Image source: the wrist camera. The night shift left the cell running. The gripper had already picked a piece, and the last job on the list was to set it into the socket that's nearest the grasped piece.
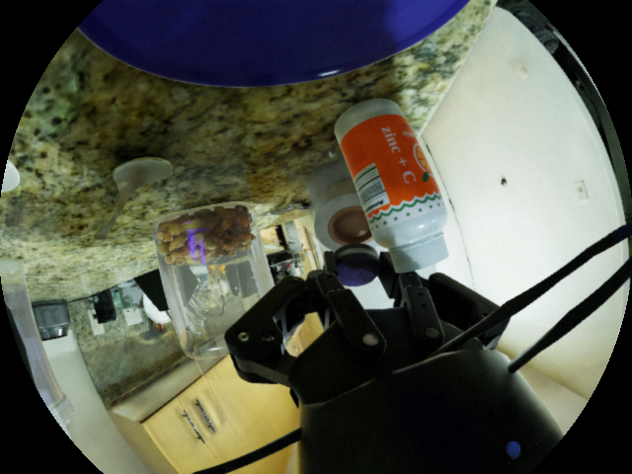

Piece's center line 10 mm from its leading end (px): (355, 269)
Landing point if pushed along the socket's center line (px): (351, 233)
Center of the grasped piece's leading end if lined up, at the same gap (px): (358, 254)
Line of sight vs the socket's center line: 42.2°
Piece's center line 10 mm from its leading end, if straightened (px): (355, 269)
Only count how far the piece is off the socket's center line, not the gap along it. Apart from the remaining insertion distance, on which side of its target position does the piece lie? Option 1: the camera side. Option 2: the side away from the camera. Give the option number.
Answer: 2
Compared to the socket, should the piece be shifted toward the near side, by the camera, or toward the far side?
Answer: Toward the near side, 5.9 mm.
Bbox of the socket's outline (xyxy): [332, 209, 376, 243]
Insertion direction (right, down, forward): [0.03, -0.70, 0.72]
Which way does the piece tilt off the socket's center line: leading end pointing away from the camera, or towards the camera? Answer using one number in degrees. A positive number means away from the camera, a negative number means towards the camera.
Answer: -0.7
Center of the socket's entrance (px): (354, 227)
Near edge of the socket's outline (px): (352, 210)
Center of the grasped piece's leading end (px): (354, 259)
